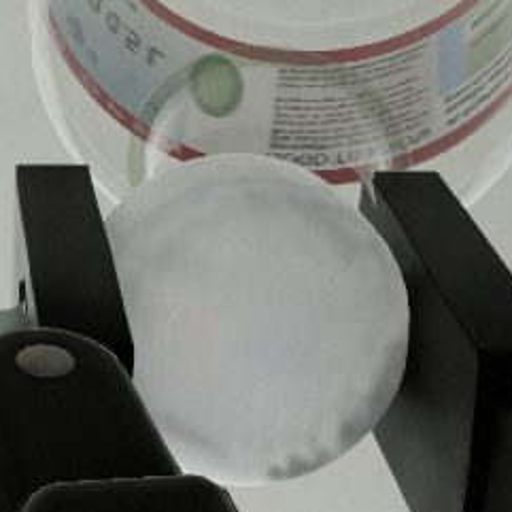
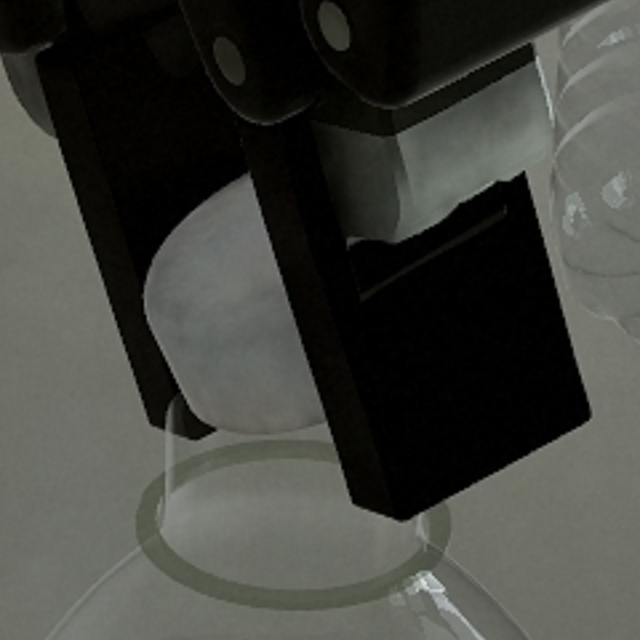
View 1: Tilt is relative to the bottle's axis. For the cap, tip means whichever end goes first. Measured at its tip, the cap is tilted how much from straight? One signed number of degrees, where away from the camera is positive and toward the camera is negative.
+23°
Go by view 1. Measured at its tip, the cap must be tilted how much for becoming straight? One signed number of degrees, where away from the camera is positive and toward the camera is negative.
-23°
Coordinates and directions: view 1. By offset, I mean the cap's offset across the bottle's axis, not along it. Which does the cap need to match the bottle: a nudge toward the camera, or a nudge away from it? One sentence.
It needs a nudge toward the camera.
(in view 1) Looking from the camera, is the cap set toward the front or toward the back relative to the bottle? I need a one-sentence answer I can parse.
It is set toward the back.
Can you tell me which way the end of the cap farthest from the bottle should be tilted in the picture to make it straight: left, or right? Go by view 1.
Left
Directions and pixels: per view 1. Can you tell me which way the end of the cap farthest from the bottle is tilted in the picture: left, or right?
Right
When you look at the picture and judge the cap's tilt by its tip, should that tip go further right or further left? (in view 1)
The tip should go further right.
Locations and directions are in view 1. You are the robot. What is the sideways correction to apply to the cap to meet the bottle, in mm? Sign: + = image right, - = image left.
+1 mm
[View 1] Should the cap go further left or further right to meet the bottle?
right
